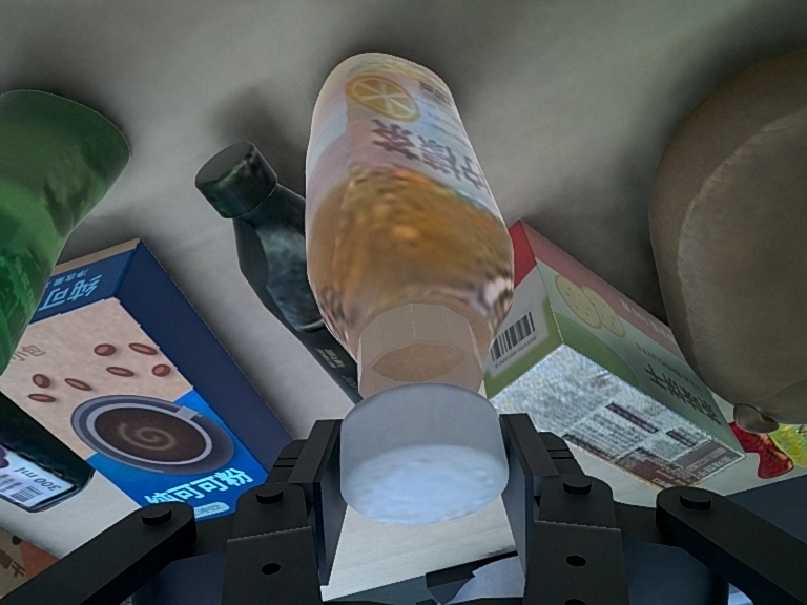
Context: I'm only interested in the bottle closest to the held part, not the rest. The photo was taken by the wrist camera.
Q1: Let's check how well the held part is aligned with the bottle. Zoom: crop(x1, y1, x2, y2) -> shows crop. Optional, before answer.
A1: crop(290, 290, 530, 530)
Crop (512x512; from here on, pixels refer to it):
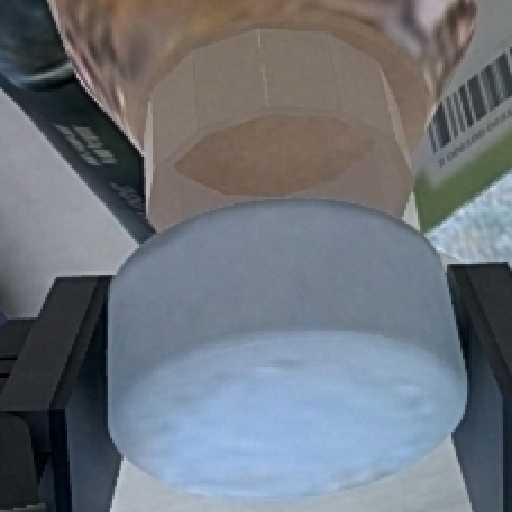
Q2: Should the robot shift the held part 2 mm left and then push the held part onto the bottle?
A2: No. That move goes the wrong way. Tilt the held part's rear end 6 degrees toward the camera, pivoting on its leading end. Move the held part 2 mm right. Then slide it straight on.
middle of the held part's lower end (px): (276, 292)
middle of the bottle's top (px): (280, 200)
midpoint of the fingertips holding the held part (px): (284, 366)
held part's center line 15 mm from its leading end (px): (288, 412)
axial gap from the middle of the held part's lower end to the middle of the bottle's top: 14 mm
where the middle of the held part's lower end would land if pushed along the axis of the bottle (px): (266, 201)
